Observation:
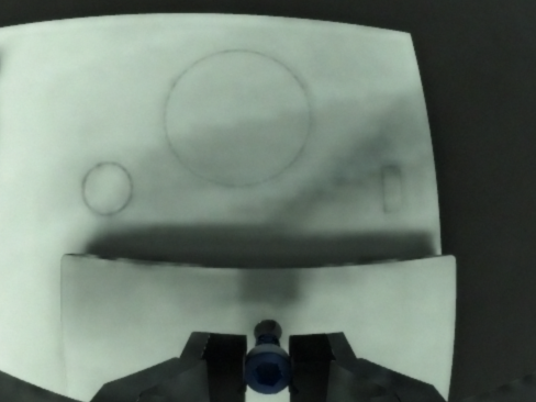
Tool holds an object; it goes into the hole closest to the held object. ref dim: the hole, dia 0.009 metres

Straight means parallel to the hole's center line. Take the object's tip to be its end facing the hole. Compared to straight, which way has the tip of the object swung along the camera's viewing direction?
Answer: Away from the camera

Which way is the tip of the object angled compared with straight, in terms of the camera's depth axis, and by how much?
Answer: Away from the camera, 3°

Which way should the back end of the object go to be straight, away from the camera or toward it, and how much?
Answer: Away from the camera, 3 degrees.

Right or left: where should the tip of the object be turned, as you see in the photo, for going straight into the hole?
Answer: left

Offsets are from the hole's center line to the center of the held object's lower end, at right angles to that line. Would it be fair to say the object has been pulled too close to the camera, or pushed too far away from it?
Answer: pushed

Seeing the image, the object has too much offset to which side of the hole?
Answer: The left
